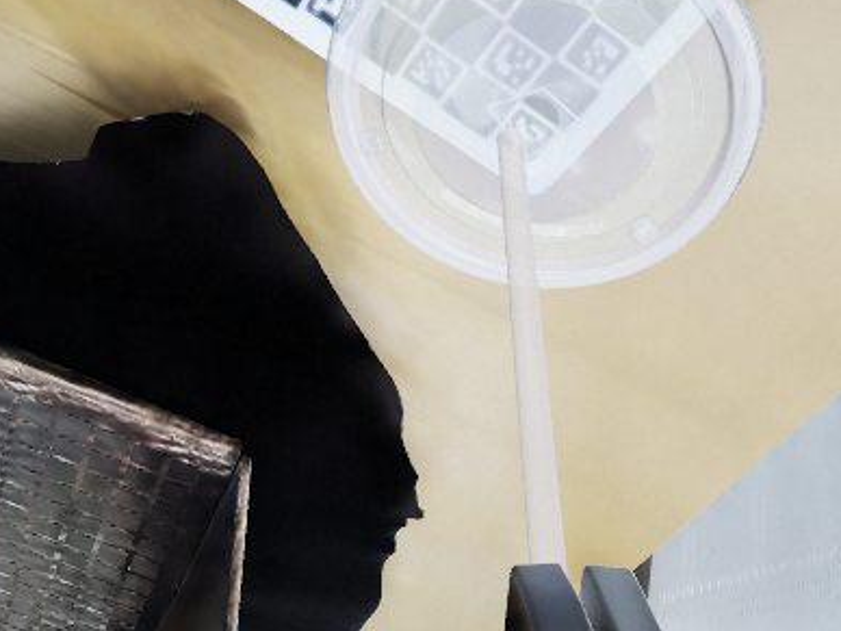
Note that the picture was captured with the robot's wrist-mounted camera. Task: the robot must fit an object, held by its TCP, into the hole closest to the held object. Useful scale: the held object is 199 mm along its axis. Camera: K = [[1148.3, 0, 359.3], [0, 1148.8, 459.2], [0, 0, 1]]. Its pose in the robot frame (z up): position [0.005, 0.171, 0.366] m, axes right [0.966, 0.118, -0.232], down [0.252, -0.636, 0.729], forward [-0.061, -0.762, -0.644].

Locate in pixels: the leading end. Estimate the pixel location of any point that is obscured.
(509, 138)
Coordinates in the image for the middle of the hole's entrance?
(528, 122)
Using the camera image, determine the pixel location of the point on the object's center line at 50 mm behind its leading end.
(522, 279)
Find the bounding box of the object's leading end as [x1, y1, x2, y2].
[496, 127, 522, 149]
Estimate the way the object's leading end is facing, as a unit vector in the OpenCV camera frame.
[0.04, -0.75, 0.66]
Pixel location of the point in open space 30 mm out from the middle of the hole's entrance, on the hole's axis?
(509, 197)
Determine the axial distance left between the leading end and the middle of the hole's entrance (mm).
6 mm
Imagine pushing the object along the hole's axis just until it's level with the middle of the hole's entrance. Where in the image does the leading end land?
(513, 123)
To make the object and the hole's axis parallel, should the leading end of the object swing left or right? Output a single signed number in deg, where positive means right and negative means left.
+11
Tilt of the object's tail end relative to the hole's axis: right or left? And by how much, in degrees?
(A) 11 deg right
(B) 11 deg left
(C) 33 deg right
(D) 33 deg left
A
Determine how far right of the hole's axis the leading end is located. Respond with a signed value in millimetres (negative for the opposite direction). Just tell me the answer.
-3
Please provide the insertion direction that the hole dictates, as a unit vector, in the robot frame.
[0.00, 0.00, -1.00]
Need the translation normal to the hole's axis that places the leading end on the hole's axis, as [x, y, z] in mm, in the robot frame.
[3.3, 1.1, 0.0]
